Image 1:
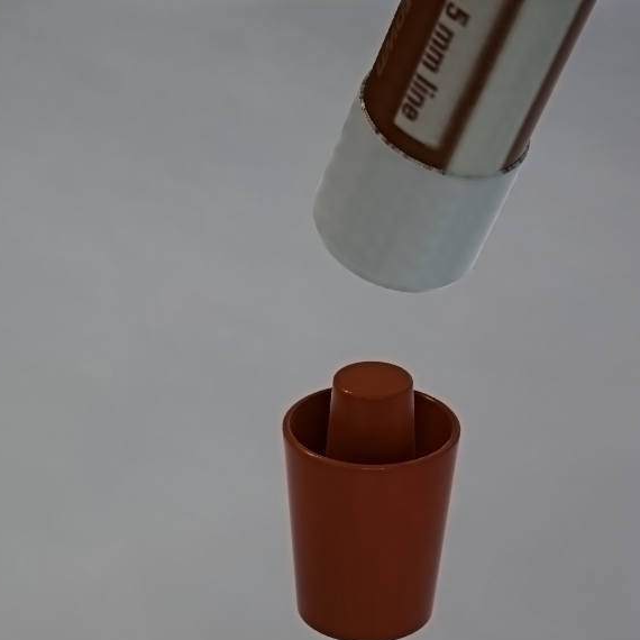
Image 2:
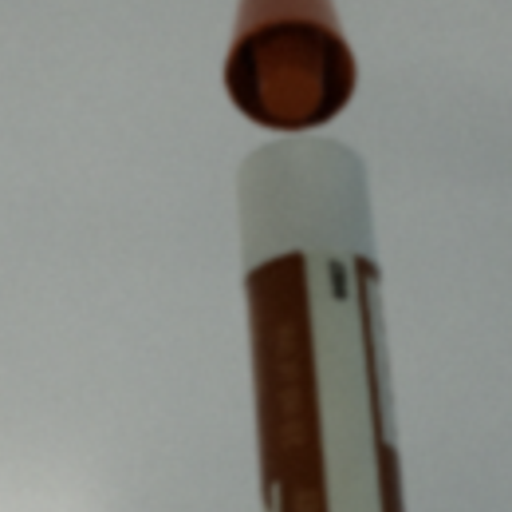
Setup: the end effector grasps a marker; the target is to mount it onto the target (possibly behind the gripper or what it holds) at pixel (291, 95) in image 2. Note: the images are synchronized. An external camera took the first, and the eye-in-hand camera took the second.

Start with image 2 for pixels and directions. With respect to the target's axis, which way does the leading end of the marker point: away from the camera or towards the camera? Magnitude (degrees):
towards, 24°
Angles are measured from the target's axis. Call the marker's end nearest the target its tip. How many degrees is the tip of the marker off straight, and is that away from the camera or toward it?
24°, toward the camera
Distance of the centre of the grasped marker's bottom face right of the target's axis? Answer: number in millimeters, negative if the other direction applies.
1
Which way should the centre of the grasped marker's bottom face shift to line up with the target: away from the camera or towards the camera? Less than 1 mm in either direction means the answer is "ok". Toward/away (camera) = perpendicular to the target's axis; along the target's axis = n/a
towards
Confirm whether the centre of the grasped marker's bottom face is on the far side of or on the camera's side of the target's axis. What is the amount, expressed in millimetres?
far side, 2 mm
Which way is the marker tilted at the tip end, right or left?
Left
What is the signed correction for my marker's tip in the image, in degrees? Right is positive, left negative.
3°
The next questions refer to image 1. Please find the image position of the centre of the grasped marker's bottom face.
(391, 234)
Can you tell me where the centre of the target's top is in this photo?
(373, 378)
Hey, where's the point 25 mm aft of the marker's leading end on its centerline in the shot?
(473, 52)
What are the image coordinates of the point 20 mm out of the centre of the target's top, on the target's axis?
(378, 203)
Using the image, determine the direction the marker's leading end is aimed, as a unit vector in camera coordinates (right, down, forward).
[-0.28, 0.66, 0.70]
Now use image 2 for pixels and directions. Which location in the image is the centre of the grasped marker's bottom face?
(300, 171)
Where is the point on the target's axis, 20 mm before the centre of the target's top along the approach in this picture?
(295, 173)
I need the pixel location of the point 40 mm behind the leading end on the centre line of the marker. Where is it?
(328, 456)
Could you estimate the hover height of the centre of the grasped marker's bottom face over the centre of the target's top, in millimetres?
17 mm
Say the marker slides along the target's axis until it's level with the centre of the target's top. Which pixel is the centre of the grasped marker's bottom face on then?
(296, 105)
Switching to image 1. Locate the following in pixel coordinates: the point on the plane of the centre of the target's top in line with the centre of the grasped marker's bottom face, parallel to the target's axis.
(386, 382)
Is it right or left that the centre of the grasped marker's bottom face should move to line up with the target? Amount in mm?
left, 1 mm
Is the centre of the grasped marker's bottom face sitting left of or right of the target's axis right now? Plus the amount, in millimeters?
right, 1 mm
